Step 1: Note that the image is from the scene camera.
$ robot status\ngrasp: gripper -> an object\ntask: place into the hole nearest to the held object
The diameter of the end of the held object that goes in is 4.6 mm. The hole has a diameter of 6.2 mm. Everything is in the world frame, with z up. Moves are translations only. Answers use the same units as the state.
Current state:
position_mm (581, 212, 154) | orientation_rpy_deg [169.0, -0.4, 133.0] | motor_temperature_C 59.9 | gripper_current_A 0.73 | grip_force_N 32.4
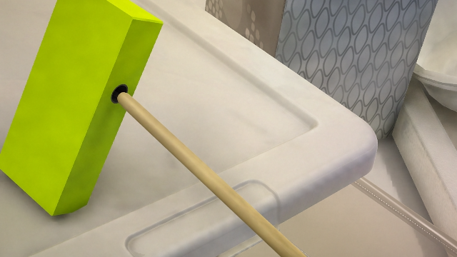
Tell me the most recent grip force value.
32.4 N
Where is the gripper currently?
(581, 212, 154)
